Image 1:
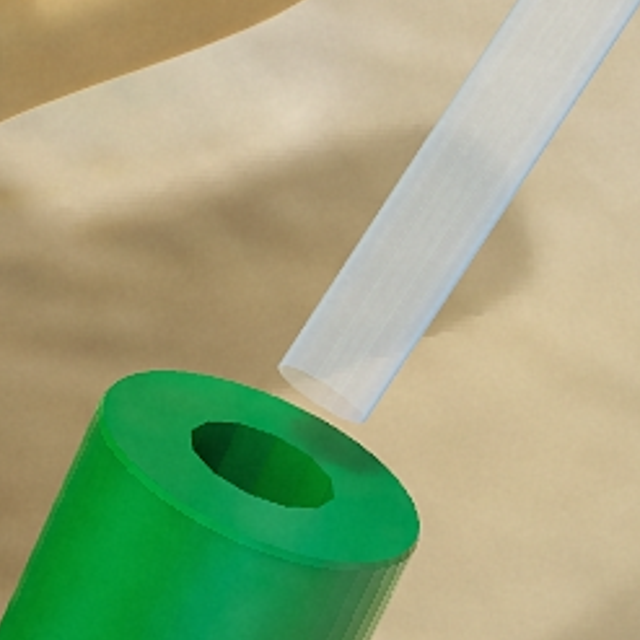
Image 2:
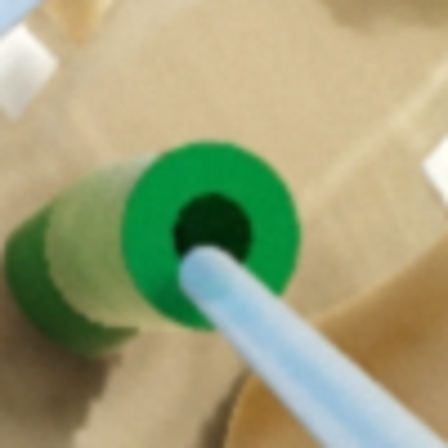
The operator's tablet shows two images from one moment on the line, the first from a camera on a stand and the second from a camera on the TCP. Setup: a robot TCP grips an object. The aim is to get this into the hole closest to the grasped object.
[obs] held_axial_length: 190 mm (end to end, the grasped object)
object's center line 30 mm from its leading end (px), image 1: [534, 68]

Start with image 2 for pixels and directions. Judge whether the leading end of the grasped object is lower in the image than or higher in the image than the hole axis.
lower

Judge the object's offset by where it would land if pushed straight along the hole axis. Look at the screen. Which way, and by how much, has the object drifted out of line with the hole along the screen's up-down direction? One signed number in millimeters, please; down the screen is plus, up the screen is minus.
+5 mm
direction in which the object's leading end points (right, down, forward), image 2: [-0.17, -0.02, 0.98]
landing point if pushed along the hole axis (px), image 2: [196, 275]
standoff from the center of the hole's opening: 5 mm
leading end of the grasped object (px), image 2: [206, 274]
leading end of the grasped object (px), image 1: [321, 394]
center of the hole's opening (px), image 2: [213, 235]
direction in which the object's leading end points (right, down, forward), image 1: [-0.54, 0.82, 0.19]
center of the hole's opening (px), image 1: [262, 464]
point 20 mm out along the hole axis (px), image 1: [366, 241]
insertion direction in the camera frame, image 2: [-0.33, 0.13, 0.93]
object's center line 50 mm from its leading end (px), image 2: [273, 340]
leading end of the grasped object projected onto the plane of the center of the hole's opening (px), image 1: [297, 446]

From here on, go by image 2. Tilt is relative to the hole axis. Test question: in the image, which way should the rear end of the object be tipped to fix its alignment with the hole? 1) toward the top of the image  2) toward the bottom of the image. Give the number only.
1

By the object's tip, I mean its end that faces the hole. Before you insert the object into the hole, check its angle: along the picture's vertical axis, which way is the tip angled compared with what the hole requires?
Up

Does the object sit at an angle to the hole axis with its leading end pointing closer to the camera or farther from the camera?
farther
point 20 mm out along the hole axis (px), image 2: [260, 230]

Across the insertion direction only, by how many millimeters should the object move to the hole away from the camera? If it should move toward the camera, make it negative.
+3 mm

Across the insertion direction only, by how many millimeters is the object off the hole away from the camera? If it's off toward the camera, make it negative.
-3 mm

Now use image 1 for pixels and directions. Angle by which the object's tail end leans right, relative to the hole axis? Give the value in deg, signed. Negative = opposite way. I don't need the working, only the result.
8

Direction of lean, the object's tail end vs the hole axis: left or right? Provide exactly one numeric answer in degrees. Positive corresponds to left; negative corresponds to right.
-8

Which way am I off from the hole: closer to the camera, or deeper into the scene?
Deeper into the scene.
